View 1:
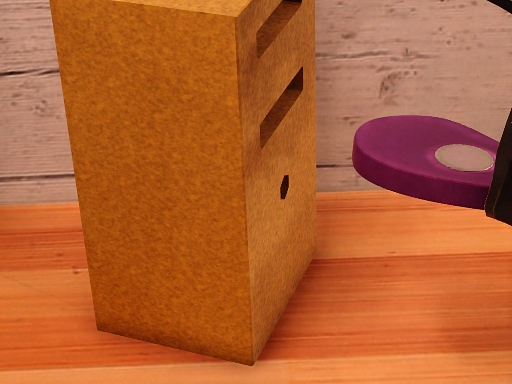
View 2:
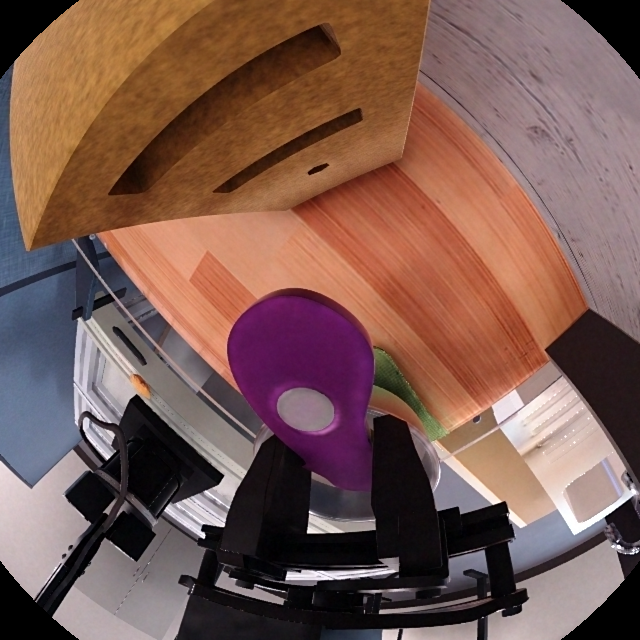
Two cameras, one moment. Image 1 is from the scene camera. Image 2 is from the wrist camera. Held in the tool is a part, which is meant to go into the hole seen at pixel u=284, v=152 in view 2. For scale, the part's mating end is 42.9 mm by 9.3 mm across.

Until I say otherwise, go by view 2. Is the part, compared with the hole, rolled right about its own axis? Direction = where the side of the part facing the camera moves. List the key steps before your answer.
Across its leading end, its midline runs from (242, 305) to (290, 285)
Matched to the hole, that would run from (244, 304) to (289, 286)
So it's rolled about 6° right
So: Yes
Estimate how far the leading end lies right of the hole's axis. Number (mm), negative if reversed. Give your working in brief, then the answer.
Leading end at (265, 296), hole at (284, 152)
Gap along the axis ≈ 32.6 mm
Pushed straight in, it lands at (215, 190)
Its miss has a component of 79.7 px left
Scale that way ≈ 3.84 px/mm
Offset = 79.7 / 3.84 = 20.8 mm
So: -20.8
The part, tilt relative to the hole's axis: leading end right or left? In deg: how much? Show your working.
Leading end at (265, 296)
50 mm back along its center line: (335, 429)
If it were straight, that would be at (338, 432)
The difference has a component of 2.0 px left
At about 2.98 px/mm, that's 2.0 / 2.98 = 0.7 mm
Its tail end leans asin(0.7 / 50) = 1° that way, so its leading end points right
So: Right, 1°
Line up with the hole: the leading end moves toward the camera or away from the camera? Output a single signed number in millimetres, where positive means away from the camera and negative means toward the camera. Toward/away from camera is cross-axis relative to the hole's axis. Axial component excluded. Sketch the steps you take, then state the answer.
View 2: leading end at (265, 296), hole at (284, 152)
View 1: leading end at (355, 140), hole at (282, 106)
Let g be the gap along the axis, d the offset away from view 2's camera, and s the offset to the right in view 2
s ≈ -20.8 mm
In view 2 it looks 30.8 mm out along the axis: 0.94 g + 0.34 d + 0.05 s = 30.8
In view 1 it looks 7.0 mm across the axis (down is positive): 0.99 d - 0.16 s = 7.0
Solving: g = 32.5 mm, d = 3.7 mm
So: -3.7
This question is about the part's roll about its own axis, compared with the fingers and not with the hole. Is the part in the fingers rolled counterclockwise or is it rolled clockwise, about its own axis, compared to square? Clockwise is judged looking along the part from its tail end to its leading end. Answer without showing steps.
Clockwise
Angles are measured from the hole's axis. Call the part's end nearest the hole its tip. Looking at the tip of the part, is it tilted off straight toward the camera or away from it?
Toward
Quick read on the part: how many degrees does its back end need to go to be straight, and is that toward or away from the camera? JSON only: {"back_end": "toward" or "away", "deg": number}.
{"back_end": "toward", "deg": 3}
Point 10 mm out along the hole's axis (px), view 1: (309, 110)
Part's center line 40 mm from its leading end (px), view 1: (477, 166)
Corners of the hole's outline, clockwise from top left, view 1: (302, 64), (303, 90), (260, 151), (259, 124)
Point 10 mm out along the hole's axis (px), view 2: (300, 184)
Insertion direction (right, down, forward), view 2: [-0.42, -0.87, -0.25]
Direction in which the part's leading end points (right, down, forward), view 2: [-0.40, -0.87, -0.30]
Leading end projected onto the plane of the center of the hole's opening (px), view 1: (261, 124)
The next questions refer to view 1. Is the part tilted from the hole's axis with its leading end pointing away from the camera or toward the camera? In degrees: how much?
0°
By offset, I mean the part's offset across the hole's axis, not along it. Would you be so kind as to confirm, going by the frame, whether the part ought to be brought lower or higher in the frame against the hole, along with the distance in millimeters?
Higher, 7.2 mm
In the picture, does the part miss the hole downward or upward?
It misses downward in the picture.
